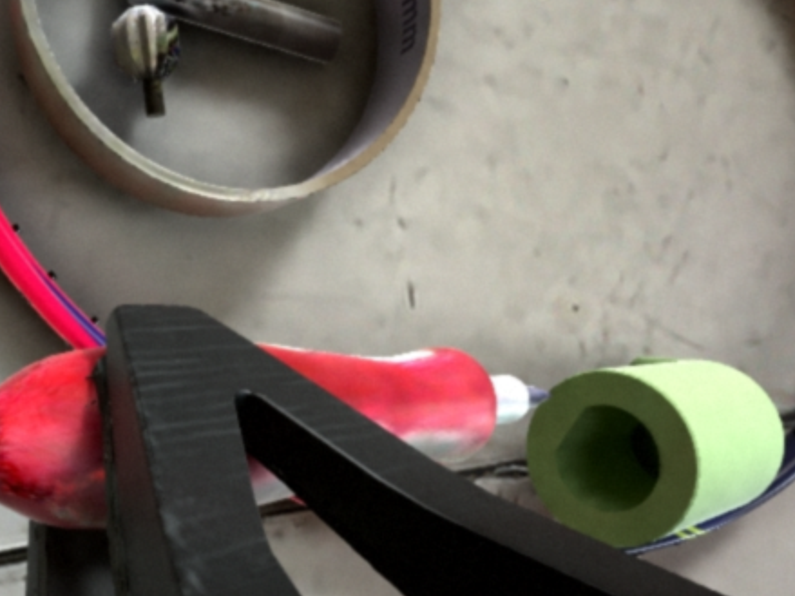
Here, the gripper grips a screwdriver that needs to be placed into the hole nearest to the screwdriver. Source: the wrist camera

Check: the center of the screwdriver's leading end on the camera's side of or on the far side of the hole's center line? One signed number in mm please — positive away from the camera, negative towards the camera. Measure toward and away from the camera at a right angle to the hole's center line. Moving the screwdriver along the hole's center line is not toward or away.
-4.6
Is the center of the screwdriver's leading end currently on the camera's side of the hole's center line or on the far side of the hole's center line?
camera's side
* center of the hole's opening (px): (605, 458)
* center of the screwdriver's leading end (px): (553, 394)
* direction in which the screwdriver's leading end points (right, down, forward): [0.76, -0.01, 0.65]
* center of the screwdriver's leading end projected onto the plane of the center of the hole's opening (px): (609, 387)
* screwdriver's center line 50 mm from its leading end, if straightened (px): (372, 418)
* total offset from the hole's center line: 14.2 mm
